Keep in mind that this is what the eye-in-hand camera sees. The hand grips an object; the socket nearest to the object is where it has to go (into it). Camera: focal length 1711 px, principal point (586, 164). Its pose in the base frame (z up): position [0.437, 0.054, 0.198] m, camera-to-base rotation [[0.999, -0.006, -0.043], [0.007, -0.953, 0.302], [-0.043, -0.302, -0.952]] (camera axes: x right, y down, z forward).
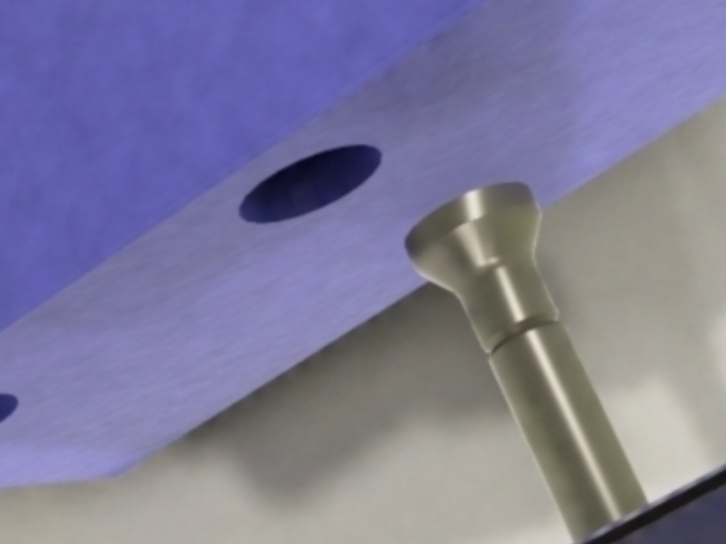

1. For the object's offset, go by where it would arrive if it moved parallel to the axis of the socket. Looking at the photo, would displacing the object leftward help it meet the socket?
Yes
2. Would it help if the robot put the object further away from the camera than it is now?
Yes
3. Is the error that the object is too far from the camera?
No
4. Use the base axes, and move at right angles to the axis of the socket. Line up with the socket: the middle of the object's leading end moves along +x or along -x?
-x
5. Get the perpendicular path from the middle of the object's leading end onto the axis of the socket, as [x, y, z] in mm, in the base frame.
[-8.5, -4.2, -0.5]
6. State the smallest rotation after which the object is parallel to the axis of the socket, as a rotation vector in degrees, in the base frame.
[1, 1, 0]
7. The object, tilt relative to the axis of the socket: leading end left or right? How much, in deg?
0 deg
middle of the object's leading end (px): (465, 212)
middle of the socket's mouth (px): (311, 184)
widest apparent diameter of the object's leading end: 138 px
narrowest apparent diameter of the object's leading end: 44 px
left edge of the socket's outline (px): (240, 217)
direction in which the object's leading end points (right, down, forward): [-0.43, -0.85, 0.32]
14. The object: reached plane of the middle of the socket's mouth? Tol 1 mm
no
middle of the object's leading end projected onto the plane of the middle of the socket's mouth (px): (425, 129)
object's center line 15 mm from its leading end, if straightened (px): (551, 393)
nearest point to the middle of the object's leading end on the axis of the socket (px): (349, 268)
